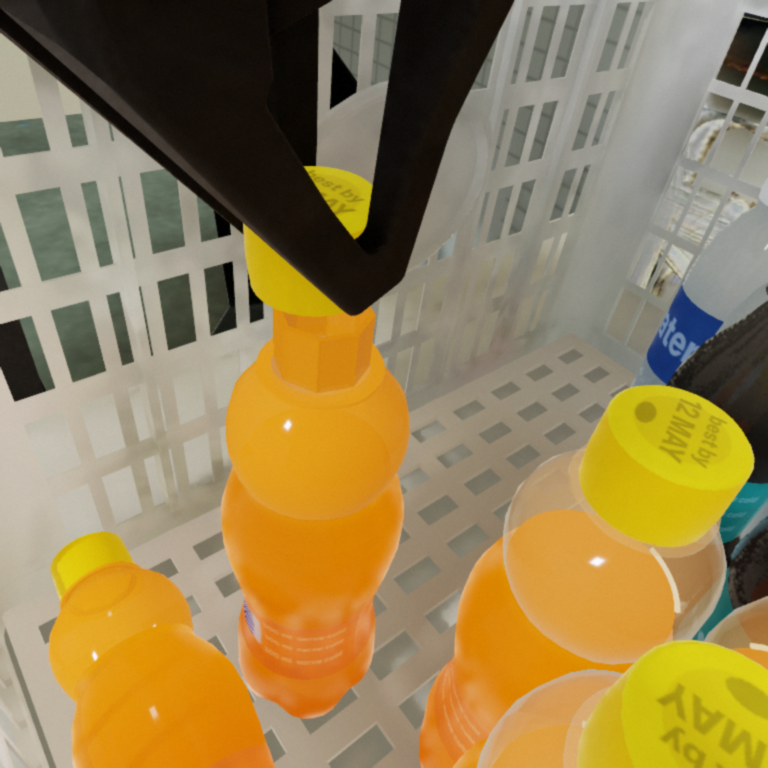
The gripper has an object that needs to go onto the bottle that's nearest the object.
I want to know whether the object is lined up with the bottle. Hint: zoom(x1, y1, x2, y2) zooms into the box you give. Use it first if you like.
zoom(180, 200, 430, 450)
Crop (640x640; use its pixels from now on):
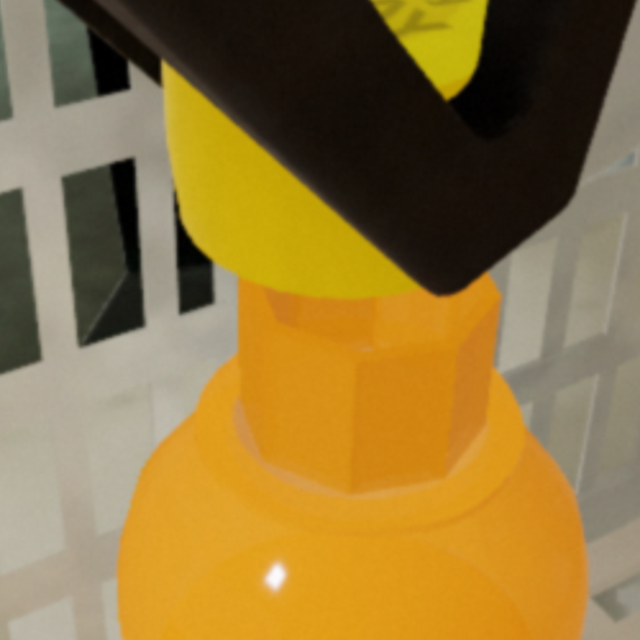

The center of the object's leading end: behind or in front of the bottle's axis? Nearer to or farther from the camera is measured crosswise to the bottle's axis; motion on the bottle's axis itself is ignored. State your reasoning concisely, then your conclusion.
Bottom at (346, 197), bottle at (370, 281)
Gap along the axis ≈ 9.1 mm
Pushed straight on, it lands at (342, 286)
Its miss has a component of 6.8 px toward the viewer
Scale that way ≈ 6.61 px/mm
Offset = 6.8 / 6.61 = 1.0 mm
So: In front

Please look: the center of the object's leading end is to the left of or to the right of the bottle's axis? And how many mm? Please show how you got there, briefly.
Bottom at (346, 197), bottle at (370, 281)
Gap along the axis ≈ 9.1 mm
Pushed straight on, it lands at (342, 286)
Its miss has a component of 27.2 px to the left
Scale that way ≈ 11.45 px/mm
Offset = 27.2 / 11.45 = 2.4 mm
So: Left, 2.4 mm

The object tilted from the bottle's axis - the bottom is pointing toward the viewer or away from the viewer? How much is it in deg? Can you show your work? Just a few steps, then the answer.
Bottom at (346, 197)
10 mm back along its center line: (344, 91)
If it were straight, that would be at (350, 89)
The difference has a component of 2.3 px toward the viewer
At about 6.17 px/mm, that's 2.3 / 6.17 = 0.4 mm
Its top leans asin(0.4 / 10) = 2° that way, so its bottom points away from the viewer
So: Away, 2 degrees

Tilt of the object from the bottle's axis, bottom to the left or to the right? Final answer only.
Right

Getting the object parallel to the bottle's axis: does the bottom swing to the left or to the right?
Left
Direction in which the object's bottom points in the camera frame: [-0.06, 0.72, 0.69]
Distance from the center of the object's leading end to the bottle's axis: 2.6 mm
